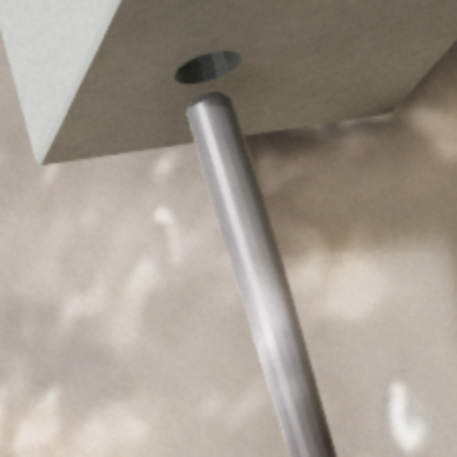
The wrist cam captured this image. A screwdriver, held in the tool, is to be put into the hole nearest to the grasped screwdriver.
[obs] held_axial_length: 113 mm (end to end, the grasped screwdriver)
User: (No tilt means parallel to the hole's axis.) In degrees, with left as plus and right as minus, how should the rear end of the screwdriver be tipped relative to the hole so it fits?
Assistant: +2°
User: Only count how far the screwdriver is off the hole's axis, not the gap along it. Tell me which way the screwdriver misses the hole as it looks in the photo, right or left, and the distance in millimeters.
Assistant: Left, 0.8 millimeters
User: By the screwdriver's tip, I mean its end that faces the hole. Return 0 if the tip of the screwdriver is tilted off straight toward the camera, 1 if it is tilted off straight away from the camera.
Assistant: 0
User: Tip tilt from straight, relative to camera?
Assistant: 4° toward the camera.
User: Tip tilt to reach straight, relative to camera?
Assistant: 4° away from the camera.
